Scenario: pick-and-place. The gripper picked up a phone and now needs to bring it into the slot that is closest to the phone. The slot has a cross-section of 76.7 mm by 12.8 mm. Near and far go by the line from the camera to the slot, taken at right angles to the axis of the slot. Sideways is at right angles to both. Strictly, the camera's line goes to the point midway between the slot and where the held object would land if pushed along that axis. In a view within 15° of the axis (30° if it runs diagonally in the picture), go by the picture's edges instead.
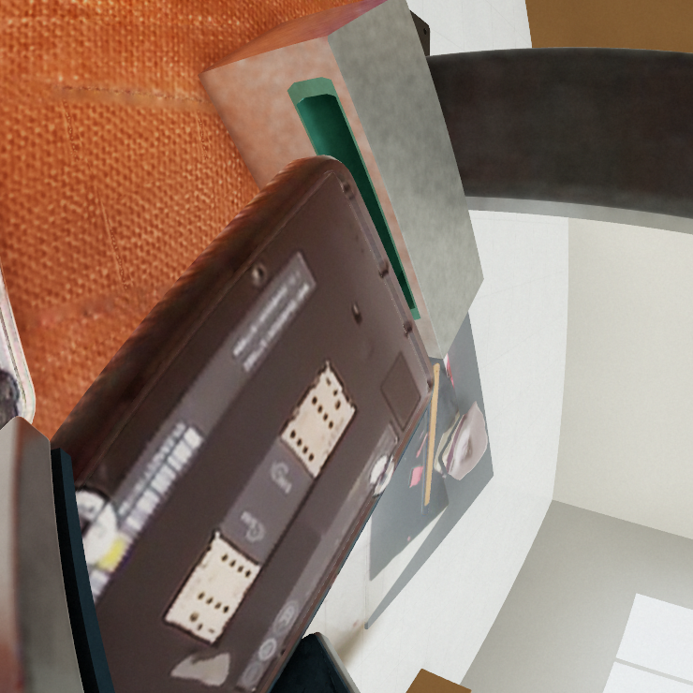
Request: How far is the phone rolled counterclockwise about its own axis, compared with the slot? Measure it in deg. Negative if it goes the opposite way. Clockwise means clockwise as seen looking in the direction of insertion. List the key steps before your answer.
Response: Across its leading end, its midline runs from [368, 279] to [401, 281]
Matched to the slot, that would run from [367, 279] to [401, 282]
So it's rolled about 2° counterclockwise
Answer: 2

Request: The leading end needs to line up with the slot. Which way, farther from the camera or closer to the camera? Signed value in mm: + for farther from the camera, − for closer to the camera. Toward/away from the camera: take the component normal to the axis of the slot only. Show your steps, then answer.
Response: Leading end at [384, 280], slot at [362, 213]
Gap along the axis ≈ 30.8 mm
Pushed straight in, it lands at [434, 205]
Its miss has a component of 48.1 px closer to the camera
Scale that way ≈ 2.54 px/mm
Offset = 48.1 / 2.54 = 18.9 mm
Answer: 18.9
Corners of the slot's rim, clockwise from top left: [293, 99], [333, 92], [416, 310], [382, 305]
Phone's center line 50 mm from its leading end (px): [266, 463]
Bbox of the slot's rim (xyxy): [293, 92, 416, 310]
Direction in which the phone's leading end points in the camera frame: [0.48, -0.79, 0.38]
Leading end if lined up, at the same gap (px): [308, 283]
